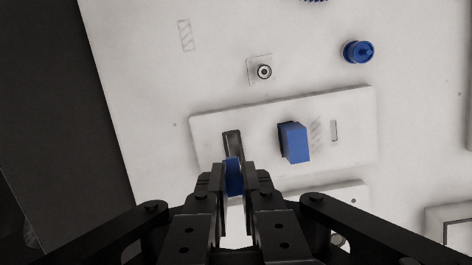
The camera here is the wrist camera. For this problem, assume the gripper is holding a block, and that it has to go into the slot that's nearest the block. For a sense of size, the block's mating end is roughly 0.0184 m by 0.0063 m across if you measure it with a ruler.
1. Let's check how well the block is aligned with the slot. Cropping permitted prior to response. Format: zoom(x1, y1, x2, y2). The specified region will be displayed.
zoom(190, 110, 290, 210)
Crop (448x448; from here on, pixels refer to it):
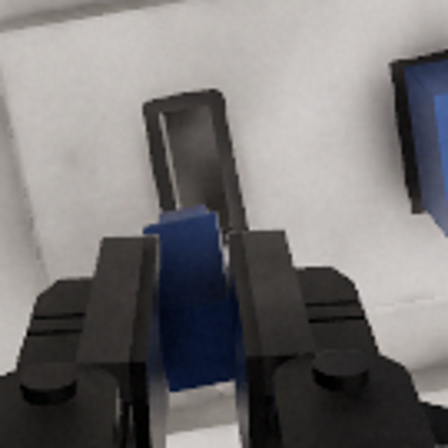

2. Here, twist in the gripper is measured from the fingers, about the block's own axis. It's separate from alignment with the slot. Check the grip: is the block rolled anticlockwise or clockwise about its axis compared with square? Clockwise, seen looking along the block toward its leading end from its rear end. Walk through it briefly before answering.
Across its leading end, its midline runs from (172, 279) to (219, 269)
Square in the fingers, that would run from (172, 275) to (219, 273)
So it's rolled about 9° anticlockwise
So: anticlockwise

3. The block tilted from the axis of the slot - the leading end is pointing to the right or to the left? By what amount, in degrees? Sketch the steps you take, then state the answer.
Leading end at (196, 274)
20 mm back along its center line: (198, 326)
If it were straight, that would be at (197, 340)
The difference has a component of 1.0 px to the right
At about 8.53 px/mm, that's 1.0 / 8.53 = 0.1 mm
Its rear end leans asin(0.1 / 20) = 0° that way
So: 0°

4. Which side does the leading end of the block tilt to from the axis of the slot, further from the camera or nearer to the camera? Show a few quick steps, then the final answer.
If it were straight, the block would be seen about 23° from end-on
It's seen about 18° from end-on
Its rear end leans 23 - 18 = 5° nearer to the camera, so its leading end points further from the camera
So: further

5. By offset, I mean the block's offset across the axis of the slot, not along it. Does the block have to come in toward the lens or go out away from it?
in

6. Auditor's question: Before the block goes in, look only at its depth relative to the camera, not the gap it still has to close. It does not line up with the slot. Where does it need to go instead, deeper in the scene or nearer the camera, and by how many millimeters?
Nearer the camera, 8.5 mm

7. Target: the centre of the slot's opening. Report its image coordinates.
(195, 173)

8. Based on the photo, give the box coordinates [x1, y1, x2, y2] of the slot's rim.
[157, 104, 232, 240]

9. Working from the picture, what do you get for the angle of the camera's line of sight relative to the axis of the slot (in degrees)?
18

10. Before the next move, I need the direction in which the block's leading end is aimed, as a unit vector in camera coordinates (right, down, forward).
[-0.02, -0.18, 0.98]

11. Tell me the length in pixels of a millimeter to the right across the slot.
7.0

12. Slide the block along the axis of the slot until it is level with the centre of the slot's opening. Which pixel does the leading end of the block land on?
(195, 228)
